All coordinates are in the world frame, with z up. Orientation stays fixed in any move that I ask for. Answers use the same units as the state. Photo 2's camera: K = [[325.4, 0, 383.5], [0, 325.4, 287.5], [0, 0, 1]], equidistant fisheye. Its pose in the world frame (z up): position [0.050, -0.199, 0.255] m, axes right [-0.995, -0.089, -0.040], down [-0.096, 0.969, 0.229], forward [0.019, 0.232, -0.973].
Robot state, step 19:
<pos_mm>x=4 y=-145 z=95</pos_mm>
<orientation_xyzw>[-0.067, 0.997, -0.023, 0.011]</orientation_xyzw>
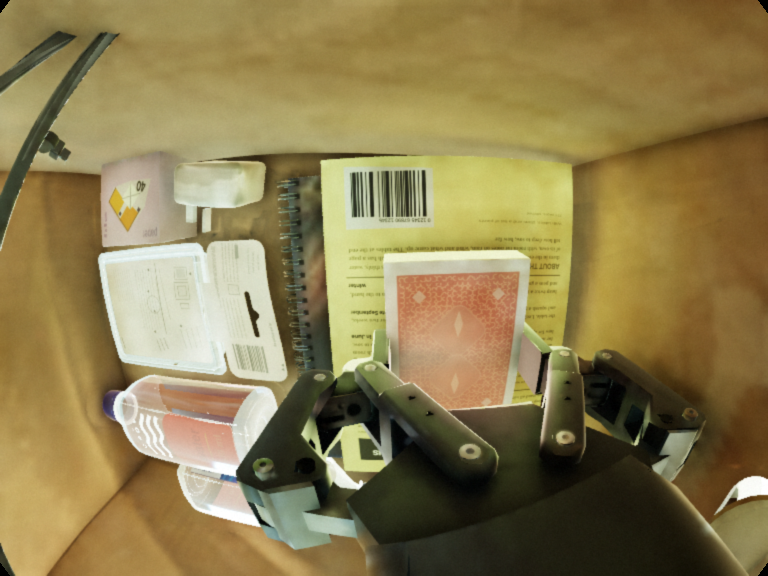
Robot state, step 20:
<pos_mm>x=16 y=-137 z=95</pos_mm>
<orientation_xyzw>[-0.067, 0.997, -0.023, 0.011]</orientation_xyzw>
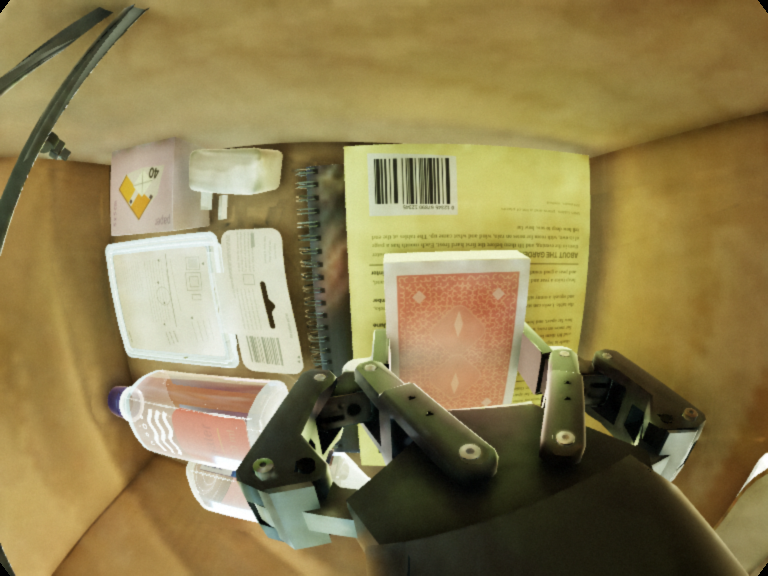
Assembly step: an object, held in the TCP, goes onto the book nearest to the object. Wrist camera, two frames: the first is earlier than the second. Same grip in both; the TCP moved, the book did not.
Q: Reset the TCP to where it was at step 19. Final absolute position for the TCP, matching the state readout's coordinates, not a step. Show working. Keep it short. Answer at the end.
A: Now at x=16 y=-137 z=95
Move by x=-12 y=-8 z=0
x: 16 - 12 = 4
y: -137 - 8 = -145
z: 95 + 0 = 95
Answer: x=4 y=-145 z=95
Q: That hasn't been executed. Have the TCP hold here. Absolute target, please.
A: x=16 y=-137 z=95
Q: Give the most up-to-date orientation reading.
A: [-0.067, 0.997, -0.023, 0.011]
